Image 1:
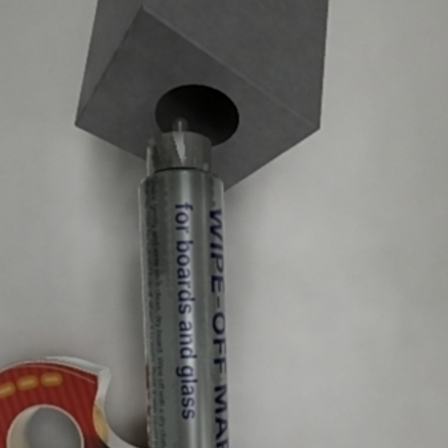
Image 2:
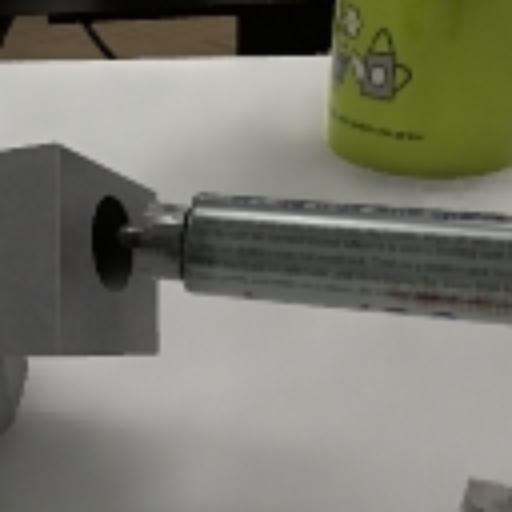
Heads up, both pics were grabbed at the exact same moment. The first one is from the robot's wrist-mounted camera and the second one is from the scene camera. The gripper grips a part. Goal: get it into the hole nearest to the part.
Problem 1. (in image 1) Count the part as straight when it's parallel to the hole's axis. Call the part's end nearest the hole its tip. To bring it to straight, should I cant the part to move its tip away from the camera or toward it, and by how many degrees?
Tip away from the camera, 13.3°
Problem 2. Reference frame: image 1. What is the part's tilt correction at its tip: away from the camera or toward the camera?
The tip needs 13.3° away from the camera.
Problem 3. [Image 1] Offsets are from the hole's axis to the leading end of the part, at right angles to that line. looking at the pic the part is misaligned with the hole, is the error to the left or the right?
to the left
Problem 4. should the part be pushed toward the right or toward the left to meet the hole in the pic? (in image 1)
toward the right
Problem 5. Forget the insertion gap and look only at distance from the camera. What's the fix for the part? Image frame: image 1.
Move it away from the camera.
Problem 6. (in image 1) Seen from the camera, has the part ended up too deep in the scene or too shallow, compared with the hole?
Too shallow
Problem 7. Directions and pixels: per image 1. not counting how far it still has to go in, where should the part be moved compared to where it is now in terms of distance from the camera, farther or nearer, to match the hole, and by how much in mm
farther, 3 mm
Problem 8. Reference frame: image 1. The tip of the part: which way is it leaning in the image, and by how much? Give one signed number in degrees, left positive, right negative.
9.7°
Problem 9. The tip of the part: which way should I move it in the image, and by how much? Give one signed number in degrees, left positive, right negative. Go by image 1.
-9.7°
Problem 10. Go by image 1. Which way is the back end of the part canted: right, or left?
It's canted right.
